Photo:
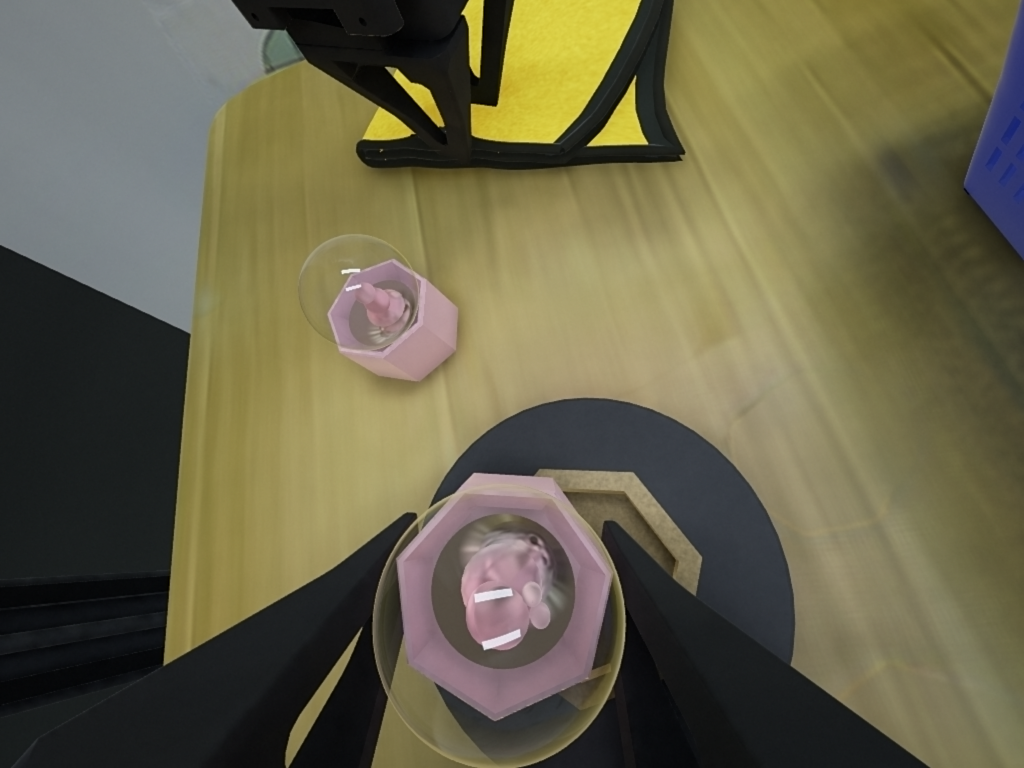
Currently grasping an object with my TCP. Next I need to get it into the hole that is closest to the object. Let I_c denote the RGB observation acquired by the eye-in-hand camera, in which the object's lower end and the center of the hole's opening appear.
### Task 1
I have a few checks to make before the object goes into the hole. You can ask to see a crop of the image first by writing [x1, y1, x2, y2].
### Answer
[170, 168, 770, 768]
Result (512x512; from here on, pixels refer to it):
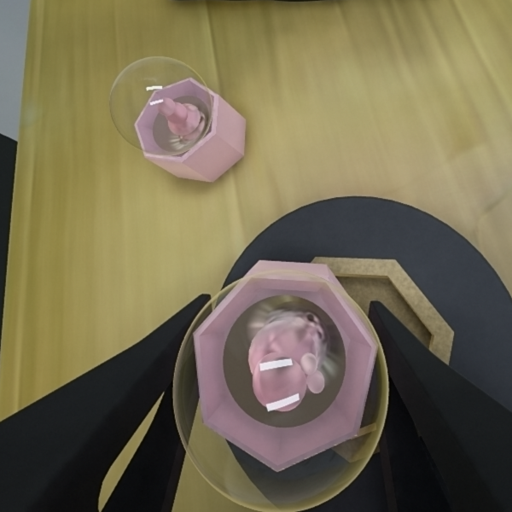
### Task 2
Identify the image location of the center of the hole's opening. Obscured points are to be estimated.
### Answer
(352, 347)
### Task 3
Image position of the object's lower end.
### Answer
(288, 335)
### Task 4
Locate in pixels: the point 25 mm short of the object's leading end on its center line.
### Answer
(286, 352)
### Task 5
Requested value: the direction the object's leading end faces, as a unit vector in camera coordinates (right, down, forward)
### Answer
[0.02, 0.22, 0.98]
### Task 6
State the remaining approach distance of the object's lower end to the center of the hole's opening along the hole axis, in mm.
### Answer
Unclear when looking along the axis: roughly 2 to 17 mm. A side view would settle it.
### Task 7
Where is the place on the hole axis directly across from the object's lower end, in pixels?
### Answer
(348, 349)
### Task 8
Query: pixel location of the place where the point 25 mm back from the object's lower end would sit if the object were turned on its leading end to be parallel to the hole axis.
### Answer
(263, 339)
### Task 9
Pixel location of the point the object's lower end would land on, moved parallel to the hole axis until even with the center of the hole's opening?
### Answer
(296, 334)
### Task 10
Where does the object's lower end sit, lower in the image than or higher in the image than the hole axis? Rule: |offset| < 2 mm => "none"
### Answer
higher
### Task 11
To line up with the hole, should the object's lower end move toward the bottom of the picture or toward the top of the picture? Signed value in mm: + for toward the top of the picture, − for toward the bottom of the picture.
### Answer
-3.8
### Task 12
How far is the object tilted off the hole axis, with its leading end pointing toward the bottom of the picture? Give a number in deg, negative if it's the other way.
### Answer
-7
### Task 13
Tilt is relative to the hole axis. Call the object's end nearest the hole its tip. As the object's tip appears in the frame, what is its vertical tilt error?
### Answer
Tip tilted up
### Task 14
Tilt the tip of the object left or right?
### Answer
Right
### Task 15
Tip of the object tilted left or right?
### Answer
Left
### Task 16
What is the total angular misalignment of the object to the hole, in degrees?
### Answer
15°
